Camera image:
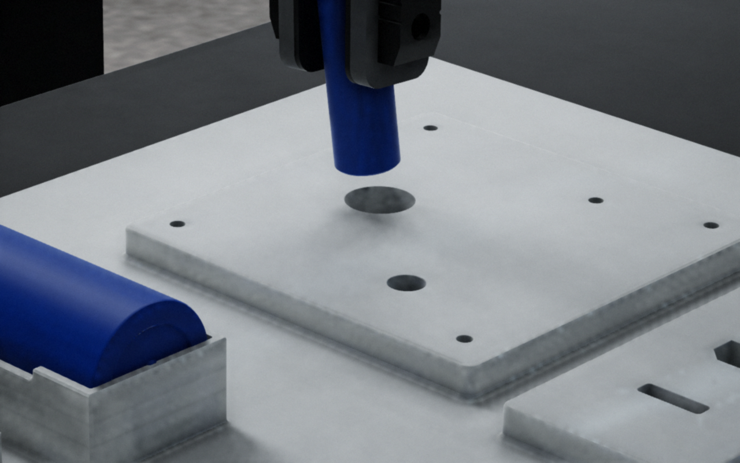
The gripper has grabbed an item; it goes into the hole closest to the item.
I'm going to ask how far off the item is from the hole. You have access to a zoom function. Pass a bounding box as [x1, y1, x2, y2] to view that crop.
[220, 20, 460, 260]
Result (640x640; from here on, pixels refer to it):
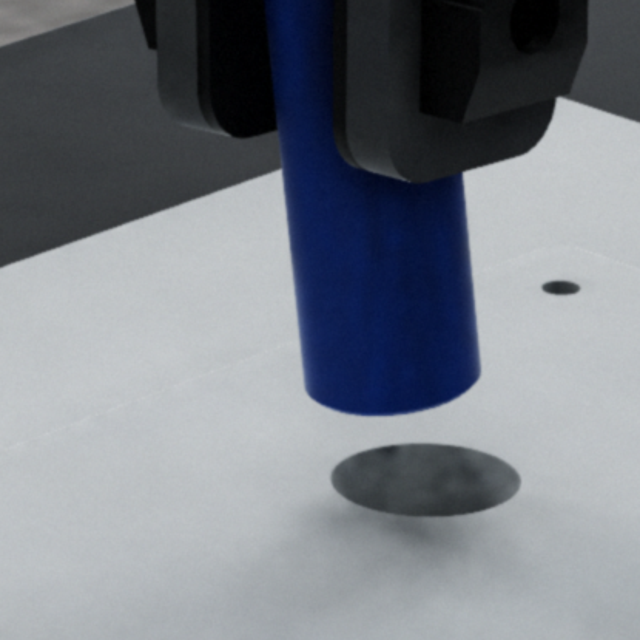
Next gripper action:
Tilt the item's rear end 6 degrees right, pivoting on its leading end. Shift the item 3.2 mm right and 1.8 mm farther from the camera. Then guide it straight in.
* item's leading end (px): [393, 382]
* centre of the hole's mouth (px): [425, 478]
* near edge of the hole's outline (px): [425, 515]
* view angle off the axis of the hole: 67 degrees
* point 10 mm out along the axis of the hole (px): [428, 376]
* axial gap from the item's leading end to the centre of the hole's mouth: 10.1 mm
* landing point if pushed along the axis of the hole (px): [391, 485]
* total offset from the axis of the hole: 3.6 mm
